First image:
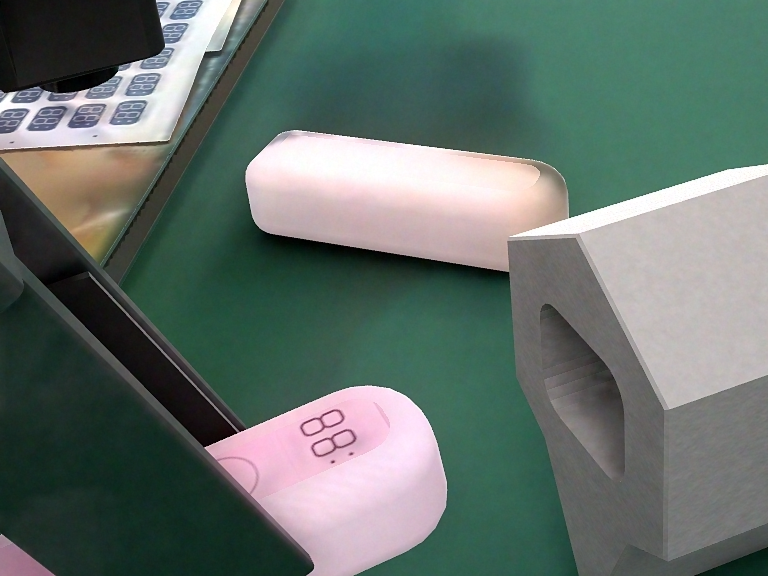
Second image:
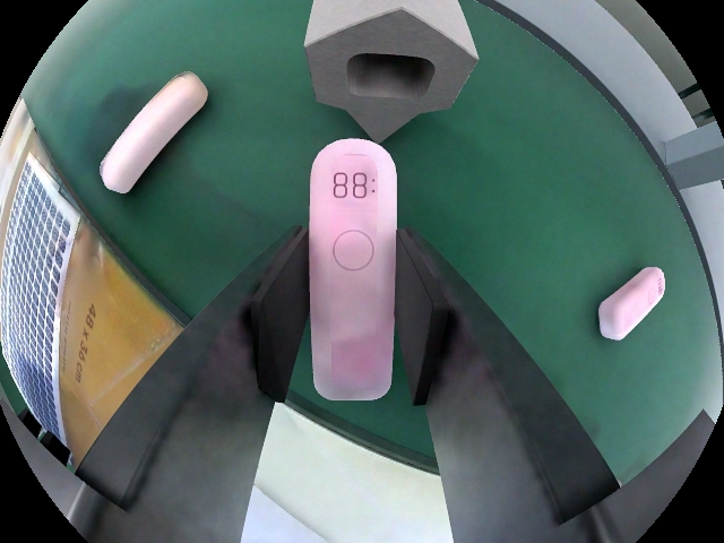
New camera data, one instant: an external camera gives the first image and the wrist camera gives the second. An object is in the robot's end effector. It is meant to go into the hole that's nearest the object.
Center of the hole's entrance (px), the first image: (580, 391)
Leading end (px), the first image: (433, 442)
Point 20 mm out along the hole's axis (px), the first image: (481, 425)
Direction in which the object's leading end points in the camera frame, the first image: [0.91, -0.38, 0.18]
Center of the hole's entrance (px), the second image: (389, 77)
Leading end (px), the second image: (353, 145)
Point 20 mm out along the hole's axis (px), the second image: (391, 118)
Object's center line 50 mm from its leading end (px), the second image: (352, 278)
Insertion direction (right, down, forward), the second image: [0.01, -1.00, 0.01]
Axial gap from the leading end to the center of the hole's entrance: 25 mm
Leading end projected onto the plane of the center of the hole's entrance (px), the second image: (355, 94)
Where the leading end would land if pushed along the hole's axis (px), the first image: (551, 402)
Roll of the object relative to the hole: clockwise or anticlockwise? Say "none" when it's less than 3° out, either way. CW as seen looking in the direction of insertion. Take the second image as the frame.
none
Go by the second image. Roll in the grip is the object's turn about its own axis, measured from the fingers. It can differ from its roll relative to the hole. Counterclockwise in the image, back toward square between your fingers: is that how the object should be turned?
Yes
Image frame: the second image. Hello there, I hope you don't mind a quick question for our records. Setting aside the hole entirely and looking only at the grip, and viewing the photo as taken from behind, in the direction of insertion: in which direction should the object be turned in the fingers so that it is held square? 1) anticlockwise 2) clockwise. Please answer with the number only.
1
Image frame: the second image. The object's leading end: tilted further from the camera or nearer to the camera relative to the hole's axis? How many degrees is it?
Nearer, 6.4°
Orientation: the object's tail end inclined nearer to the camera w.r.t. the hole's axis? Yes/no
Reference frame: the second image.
No
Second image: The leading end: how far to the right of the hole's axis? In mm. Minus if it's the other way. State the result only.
-14
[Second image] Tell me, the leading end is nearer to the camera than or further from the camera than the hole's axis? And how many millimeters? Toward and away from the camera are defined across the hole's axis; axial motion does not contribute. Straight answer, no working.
Further, 11 mm
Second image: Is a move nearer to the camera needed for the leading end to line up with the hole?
Yes
